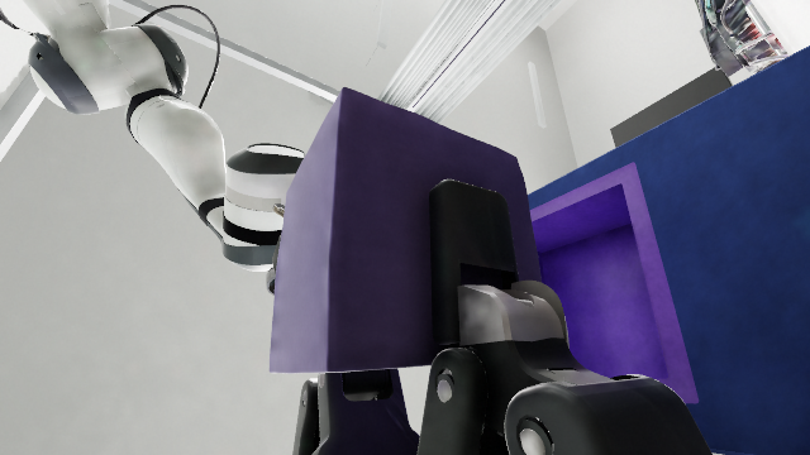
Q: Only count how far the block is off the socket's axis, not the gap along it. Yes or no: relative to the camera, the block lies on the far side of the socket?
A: Yes
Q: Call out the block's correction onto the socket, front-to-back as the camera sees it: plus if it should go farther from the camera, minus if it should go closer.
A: -10.4 mm
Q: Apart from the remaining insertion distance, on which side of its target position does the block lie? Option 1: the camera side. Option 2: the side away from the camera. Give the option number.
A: 2
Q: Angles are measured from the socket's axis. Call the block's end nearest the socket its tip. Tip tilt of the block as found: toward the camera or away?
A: As found, the tip is tilted 3° away from the camera.
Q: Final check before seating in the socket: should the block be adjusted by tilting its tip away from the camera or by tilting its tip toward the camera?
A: It should be adjusted by tilting its tip 3° toward the camera.
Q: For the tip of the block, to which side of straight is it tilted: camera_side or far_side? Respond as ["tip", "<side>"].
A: ["tip", "far_side"]
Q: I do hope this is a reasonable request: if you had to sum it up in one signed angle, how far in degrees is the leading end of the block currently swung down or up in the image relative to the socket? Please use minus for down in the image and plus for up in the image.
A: +6°
